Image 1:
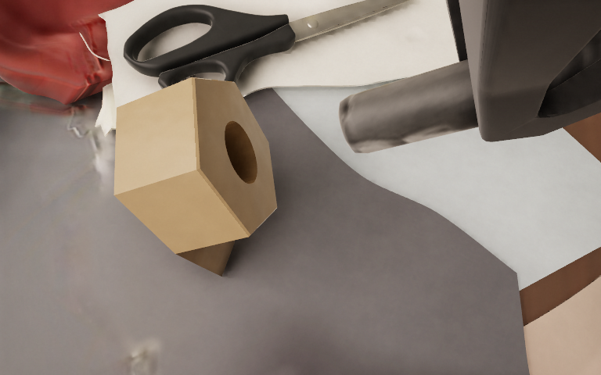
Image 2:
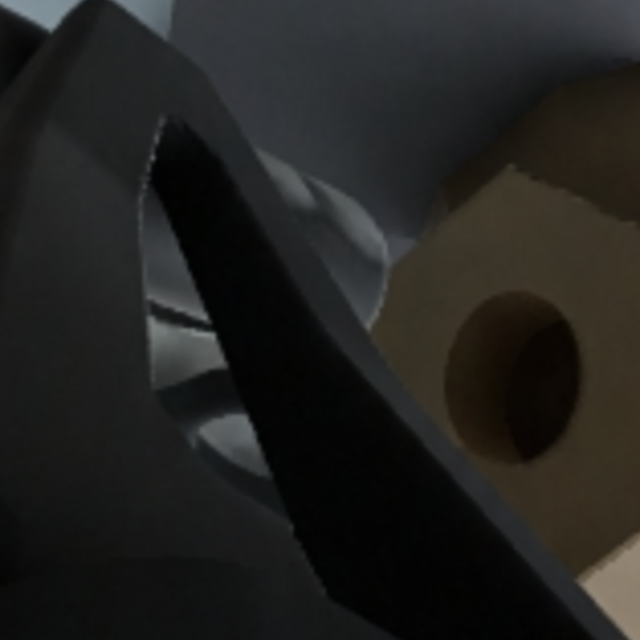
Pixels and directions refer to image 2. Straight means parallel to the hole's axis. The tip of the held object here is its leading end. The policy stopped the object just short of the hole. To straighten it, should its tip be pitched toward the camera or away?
Its tip should be pitched toward the camera.
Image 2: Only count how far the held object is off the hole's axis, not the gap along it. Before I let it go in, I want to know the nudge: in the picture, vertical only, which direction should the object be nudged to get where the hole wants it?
Down
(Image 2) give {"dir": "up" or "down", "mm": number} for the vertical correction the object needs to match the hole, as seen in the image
{"dir": "down", "mm": 2.2}
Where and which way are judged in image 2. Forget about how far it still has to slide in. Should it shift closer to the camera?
Yes
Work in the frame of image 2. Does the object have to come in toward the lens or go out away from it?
in
